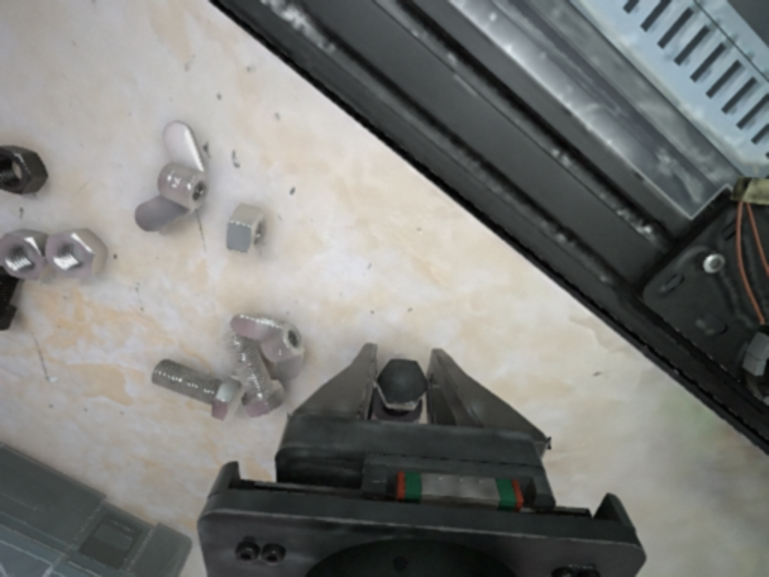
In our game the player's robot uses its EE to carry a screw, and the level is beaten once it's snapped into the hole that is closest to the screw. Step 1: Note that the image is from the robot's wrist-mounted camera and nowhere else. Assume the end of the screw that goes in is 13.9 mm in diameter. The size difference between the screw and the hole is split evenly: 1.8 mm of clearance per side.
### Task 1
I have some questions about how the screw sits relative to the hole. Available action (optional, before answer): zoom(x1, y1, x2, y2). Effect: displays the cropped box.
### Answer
zoom(330, 270, 490, 430)
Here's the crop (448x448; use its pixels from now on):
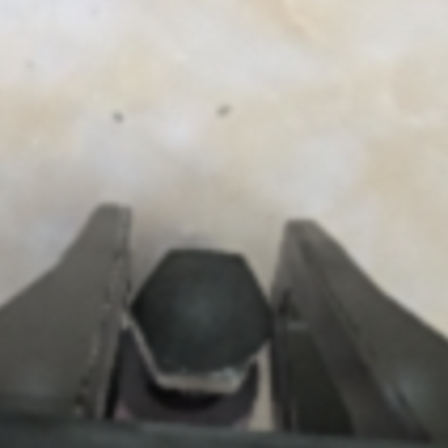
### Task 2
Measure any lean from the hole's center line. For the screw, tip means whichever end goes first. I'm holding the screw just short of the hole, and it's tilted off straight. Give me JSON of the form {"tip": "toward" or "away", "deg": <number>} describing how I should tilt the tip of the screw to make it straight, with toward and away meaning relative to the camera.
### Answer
{"tip": "toward", "deg": 14}
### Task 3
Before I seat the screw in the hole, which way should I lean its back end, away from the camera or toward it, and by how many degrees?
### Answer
Away from the camera, by 14 degrees.
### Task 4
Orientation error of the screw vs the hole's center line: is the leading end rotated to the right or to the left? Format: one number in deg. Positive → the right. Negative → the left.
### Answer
0
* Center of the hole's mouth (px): (185, 369)
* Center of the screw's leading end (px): (194, 365)
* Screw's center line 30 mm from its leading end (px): (203, 319)
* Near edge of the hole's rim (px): (177, 411)
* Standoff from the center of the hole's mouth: 1.9 mm
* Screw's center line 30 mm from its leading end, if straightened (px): (211, 278)
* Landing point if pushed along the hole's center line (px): (193, 370)
